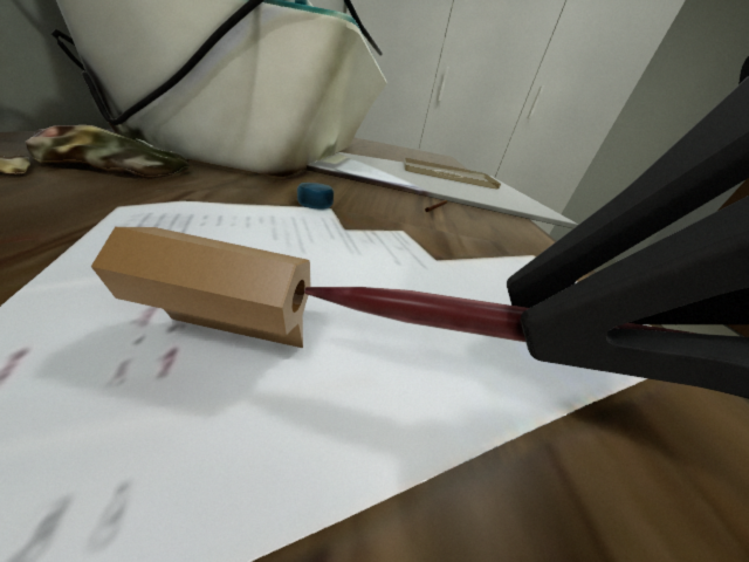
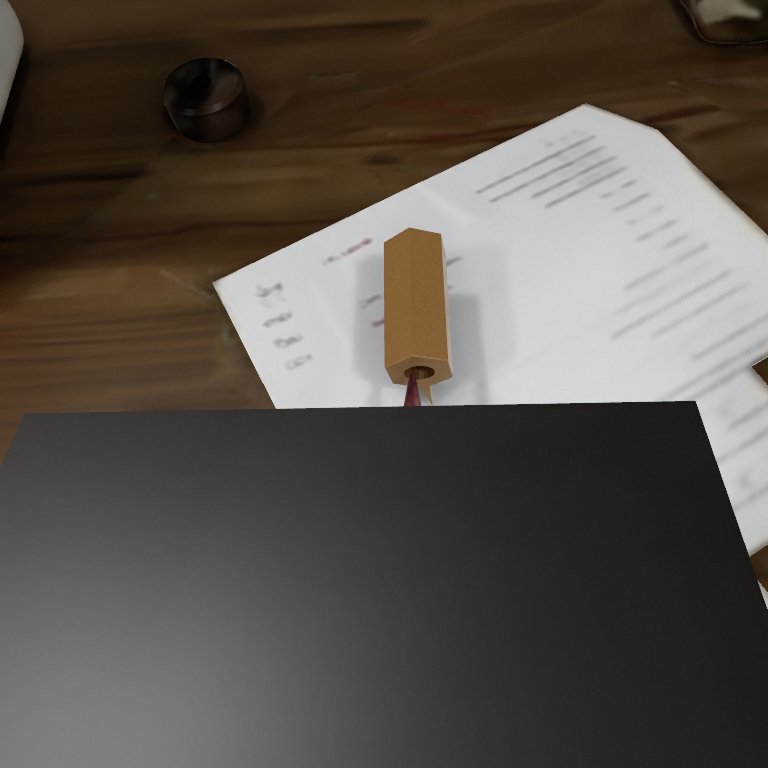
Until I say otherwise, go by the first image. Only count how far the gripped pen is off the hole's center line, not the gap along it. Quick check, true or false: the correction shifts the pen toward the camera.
False
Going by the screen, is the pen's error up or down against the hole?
The error is up on the screen.
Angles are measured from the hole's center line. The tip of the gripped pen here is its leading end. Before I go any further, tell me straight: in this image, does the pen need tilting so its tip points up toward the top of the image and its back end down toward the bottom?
Yes
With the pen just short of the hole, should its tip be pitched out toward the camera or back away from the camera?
Out toward the camera
